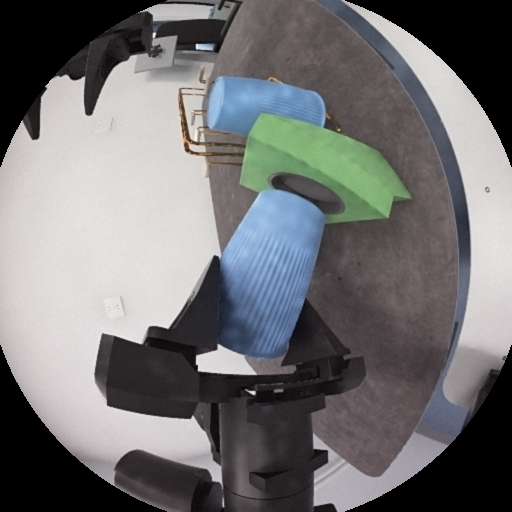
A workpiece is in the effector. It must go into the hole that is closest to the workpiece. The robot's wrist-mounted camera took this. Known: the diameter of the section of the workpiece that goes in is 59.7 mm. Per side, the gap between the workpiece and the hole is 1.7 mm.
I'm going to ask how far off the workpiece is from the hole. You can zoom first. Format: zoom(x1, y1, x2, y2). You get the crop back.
zoom(170, 120, 460, 410)
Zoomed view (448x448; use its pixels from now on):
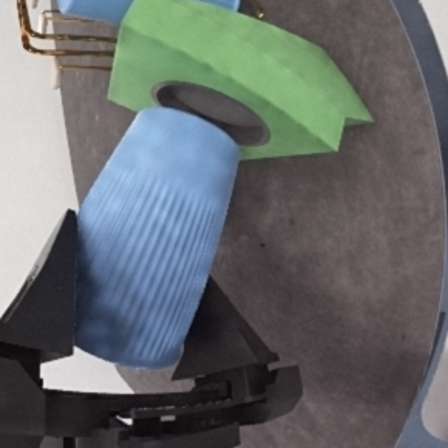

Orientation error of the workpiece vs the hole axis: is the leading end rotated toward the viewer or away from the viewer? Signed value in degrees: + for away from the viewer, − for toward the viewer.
4

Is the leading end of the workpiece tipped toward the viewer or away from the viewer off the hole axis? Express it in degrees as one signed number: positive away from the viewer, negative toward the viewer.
4

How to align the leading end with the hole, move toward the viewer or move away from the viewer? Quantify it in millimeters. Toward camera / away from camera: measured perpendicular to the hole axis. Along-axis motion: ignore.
Unclear from this view: somewhere between 3.0 mm toward and 8.0 mm away. I'd look again from closer, or from another side.

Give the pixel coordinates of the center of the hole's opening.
(209, 116)

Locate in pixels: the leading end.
(189, 134)

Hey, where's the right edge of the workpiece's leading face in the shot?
(238, 156)

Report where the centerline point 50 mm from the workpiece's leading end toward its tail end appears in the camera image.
(151, 222)

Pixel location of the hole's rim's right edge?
(261, 140)

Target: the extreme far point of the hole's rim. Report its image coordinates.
(202, 131)

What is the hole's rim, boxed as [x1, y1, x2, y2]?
[156, 85, 264, 143]

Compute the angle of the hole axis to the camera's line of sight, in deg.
70°

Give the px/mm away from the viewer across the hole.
0.6

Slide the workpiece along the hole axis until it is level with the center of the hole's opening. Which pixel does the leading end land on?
(199, 109)

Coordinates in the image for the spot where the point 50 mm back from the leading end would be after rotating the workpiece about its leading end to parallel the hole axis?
(151, 222)
